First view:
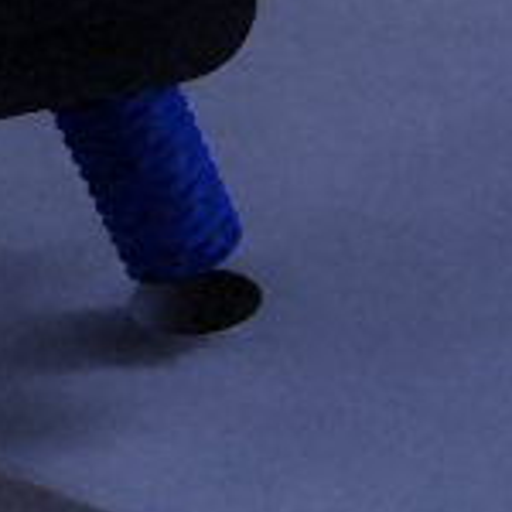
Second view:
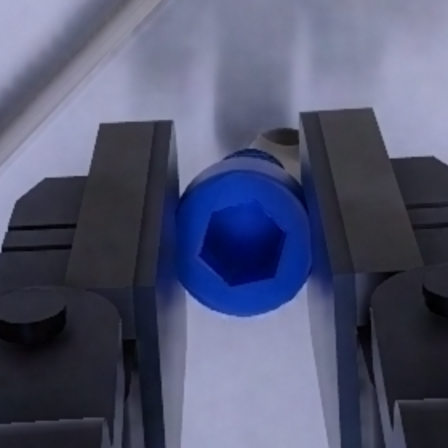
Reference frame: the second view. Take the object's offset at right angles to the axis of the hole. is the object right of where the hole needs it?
no

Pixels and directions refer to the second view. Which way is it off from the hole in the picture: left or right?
Left

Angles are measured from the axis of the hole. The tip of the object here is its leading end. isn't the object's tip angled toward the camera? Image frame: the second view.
no

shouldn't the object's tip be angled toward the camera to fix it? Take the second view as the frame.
yes

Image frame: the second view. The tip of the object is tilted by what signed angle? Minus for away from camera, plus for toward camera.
-18°
